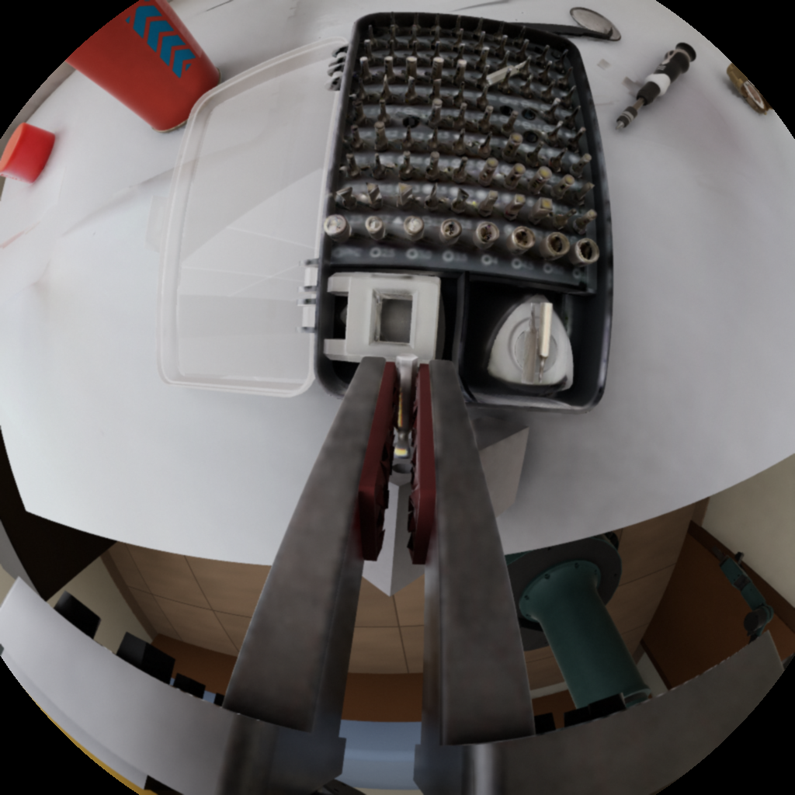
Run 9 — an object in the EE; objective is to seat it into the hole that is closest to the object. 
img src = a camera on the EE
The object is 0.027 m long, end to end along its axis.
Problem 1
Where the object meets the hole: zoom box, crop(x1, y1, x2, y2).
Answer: crop(310, 320, 510, 520)
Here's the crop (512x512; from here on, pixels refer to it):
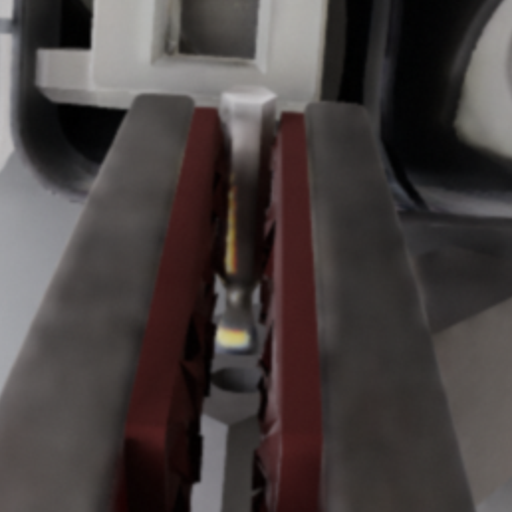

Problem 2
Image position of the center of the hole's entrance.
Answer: [240, 380]

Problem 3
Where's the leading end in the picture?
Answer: [236, 352]

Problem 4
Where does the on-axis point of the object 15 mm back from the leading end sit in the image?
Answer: [243, 221]

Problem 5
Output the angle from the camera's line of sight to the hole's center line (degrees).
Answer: 66

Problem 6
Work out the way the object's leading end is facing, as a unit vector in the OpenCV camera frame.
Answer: [-0.03, 0.88, 0.48]

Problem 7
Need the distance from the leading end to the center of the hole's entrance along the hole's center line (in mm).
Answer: 3.1

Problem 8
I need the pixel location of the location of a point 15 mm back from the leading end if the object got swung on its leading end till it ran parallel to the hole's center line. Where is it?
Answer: [247, 204]

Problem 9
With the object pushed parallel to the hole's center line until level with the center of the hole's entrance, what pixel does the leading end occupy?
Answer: [234, 381]

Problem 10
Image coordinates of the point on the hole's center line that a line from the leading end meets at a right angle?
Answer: [242, 351]

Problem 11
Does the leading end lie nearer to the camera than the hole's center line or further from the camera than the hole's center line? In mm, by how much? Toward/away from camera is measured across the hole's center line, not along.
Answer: 0.4 mm nearer

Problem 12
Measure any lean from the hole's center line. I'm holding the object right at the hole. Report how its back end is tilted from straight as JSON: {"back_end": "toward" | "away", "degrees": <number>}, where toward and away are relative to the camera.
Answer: {"back_end": "toward", "degrees": 17}

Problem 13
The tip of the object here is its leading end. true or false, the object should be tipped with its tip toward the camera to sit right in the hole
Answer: true
